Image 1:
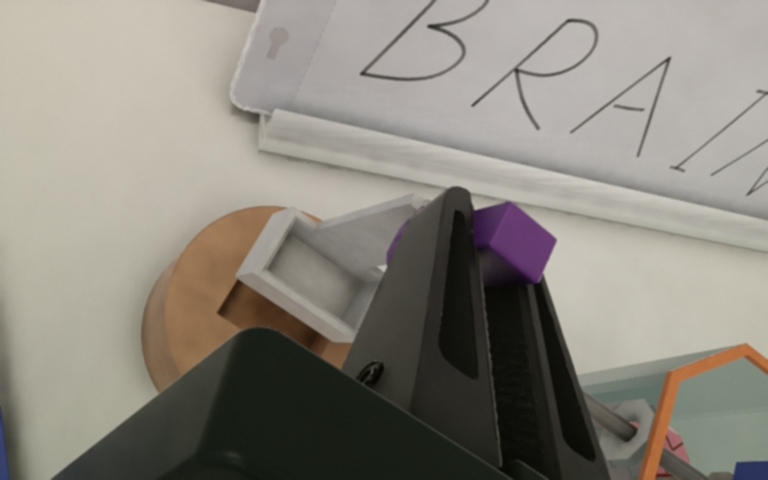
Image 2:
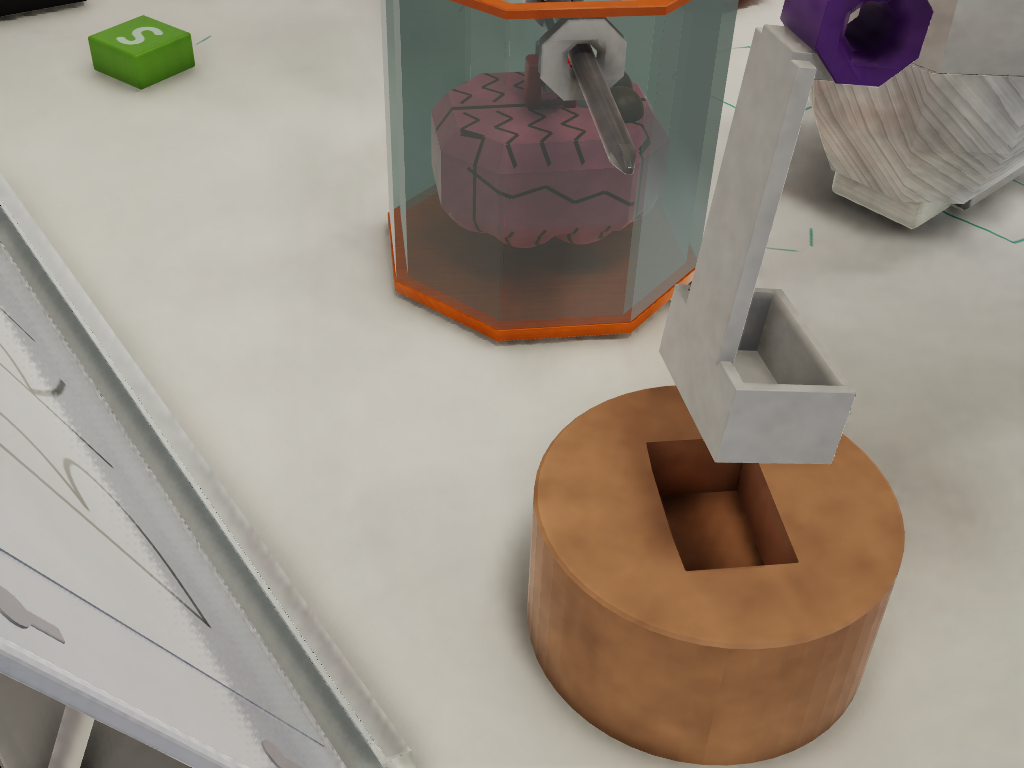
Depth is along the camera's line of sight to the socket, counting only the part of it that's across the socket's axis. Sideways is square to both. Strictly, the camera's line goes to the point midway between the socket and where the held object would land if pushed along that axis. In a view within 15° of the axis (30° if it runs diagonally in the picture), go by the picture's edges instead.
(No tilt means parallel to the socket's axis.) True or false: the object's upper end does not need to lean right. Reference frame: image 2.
true

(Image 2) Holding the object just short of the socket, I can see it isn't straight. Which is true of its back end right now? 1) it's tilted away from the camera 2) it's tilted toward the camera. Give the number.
1

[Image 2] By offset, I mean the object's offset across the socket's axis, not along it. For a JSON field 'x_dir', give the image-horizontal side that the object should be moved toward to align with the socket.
left

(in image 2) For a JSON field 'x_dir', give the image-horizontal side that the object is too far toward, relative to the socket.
right

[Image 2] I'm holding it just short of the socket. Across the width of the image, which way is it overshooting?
To the right.

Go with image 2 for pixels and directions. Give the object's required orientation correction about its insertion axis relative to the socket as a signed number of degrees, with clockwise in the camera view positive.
2°

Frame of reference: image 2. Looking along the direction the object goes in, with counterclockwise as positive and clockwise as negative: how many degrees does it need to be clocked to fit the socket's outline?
-2°

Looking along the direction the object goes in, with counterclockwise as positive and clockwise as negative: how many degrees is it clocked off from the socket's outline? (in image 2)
2°

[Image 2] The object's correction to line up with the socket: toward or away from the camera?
Away
